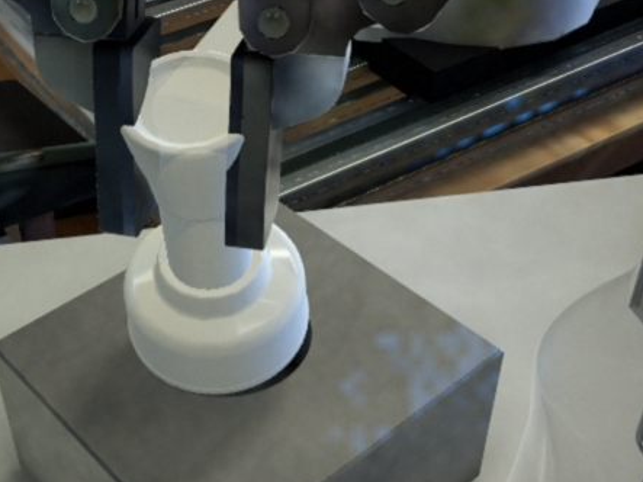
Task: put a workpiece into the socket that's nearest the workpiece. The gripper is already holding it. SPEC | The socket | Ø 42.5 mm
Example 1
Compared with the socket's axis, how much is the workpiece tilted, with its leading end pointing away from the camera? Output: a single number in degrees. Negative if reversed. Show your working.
If it were straight, the workpiece would be seen about 46° from end-on
It's seen about 34° from end-on
Its rear end leans 46 - 34 = 12° nearer to the camera, so its leading end points further from the camera
Final answer: 12

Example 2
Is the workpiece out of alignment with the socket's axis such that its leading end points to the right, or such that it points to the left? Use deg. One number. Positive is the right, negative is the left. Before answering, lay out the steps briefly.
Leading end at (218, 315)
50 mm back along its center line: (197, 173)
If it were straight, that would be at (208, 136)
The difference has a component of 12.8 px to the left
At about 5.06 px/mm, that's 12.8 / 5.06 = 2.5 mm
Its rear end leans asin(2.5 / 50) = 3° that way, so its leading end points to the right
Final answer: 3

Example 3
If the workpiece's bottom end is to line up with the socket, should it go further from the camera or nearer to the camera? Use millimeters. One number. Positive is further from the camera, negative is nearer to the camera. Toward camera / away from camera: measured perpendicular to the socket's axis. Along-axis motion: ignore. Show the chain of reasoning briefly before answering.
Leading end at (218, 315), socket at (224, 331)
Gap along the axis ≈ 12.9 mm
Pushed straight in, it lands at (220, 353)
Its miss has a component of 22.0 px nearer to the camera
Scale that way ≈ 2.96 px/mm
Offset = 22.0 / 2.96 = 7.4 mm
Final answer: 7.4

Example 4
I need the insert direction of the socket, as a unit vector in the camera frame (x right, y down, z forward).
[0.06, 0.76, 0.64]

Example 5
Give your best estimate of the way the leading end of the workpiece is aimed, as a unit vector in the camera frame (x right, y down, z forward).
[0.11, 0.61, 0.79]

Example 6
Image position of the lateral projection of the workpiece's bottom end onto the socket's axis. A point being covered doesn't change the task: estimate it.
(223, 293)

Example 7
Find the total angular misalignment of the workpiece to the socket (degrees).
12
